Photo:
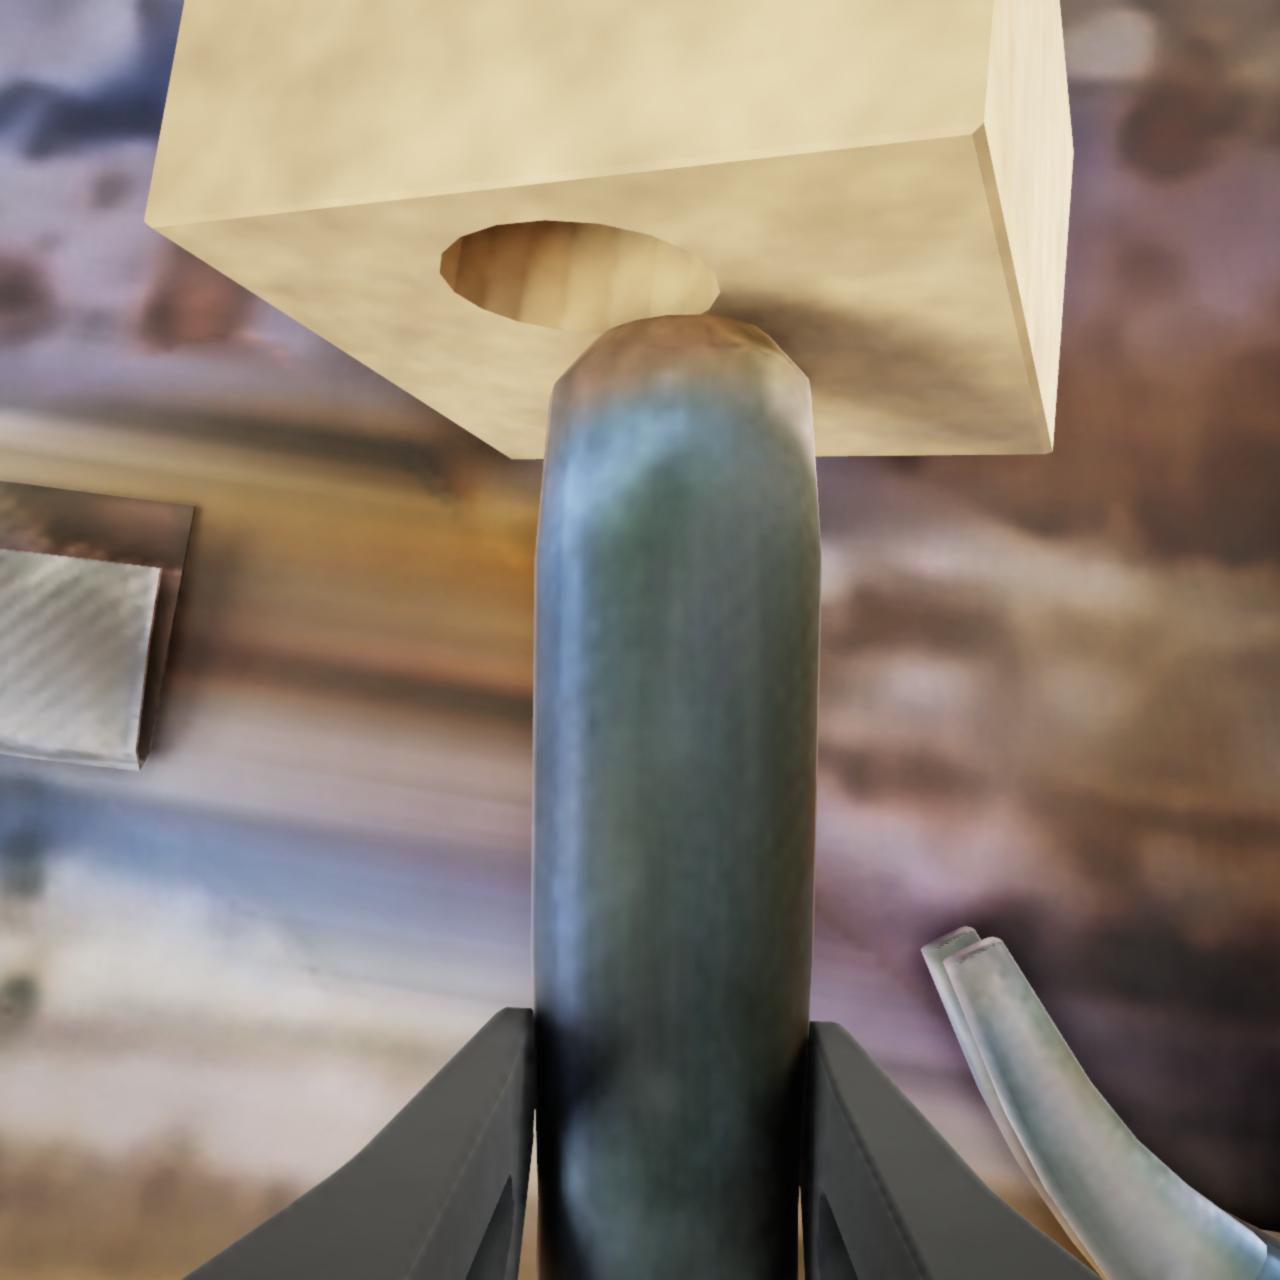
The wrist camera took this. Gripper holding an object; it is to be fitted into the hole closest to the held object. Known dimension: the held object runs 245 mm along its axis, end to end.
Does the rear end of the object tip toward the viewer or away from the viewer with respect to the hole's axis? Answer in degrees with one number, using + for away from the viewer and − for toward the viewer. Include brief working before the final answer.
If it were straight, the object would be seen about 68° from end-on
It's seen about 67° from end-on
Its rear end leans 68 - 67 = 1° toward the viewer, so its leading end points away from the viewer
Final answer: -1
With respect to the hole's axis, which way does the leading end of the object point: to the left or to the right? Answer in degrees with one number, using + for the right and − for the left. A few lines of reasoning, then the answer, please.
Leading end at (679, 349)
50 mm back along its center line: (672, 846)
If it were straight, that would be at (622, 842)
The difference has a component of 48.6 px to the right
At about 10.42 px/mm, that's 48.6 / 10.42 = 4.7 mm
Its rear end leans asin(4.7 / 50) = 5° that way, so its leading end points to the left
Final answer: -5
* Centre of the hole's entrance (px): (578, 282)
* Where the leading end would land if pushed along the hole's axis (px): (685, 294)
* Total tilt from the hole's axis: 6 degrees
